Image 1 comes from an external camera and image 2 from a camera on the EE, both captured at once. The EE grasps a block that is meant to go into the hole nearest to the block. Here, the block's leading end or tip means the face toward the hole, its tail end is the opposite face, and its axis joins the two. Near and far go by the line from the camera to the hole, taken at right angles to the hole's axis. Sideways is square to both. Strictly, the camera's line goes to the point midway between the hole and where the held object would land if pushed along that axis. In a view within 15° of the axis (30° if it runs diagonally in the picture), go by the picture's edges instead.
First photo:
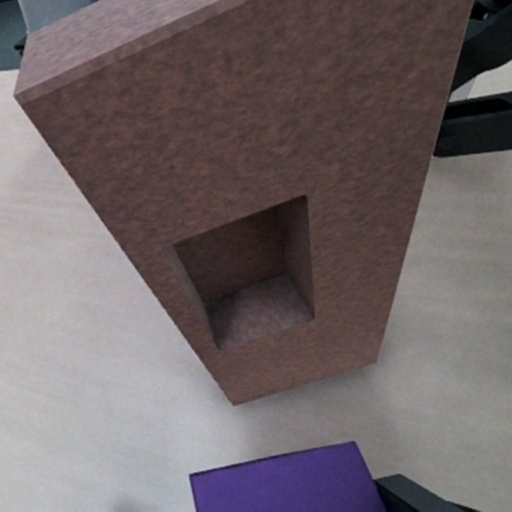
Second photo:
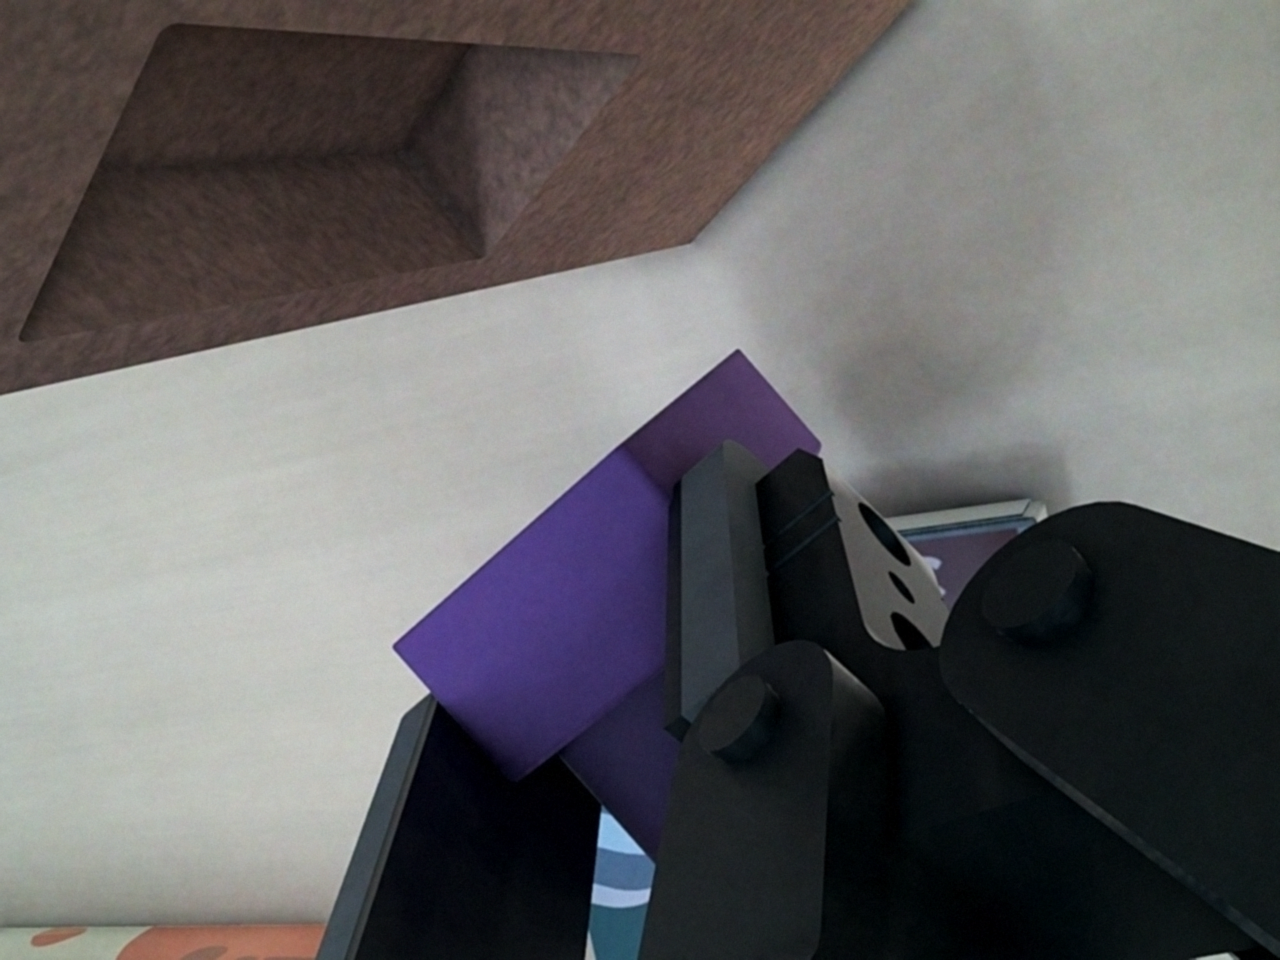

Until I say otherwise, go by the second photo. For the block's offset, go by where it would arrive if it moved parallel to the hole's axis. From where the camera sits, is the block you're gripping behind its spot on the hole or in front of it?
Behind

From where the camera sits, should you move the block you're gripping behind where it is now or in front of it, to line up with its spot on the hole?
In front

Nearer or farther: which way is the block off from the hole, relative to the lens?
Farther

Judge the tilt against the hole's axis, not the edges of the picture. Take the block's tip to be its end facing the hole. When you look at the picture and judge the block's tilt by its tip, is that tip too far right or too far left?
The tip is too far left.

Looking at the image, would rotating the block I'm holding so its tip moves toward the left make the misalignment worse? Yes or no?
Yes

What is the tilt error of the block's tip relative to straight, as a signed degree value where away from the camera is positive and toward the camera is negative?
-8°
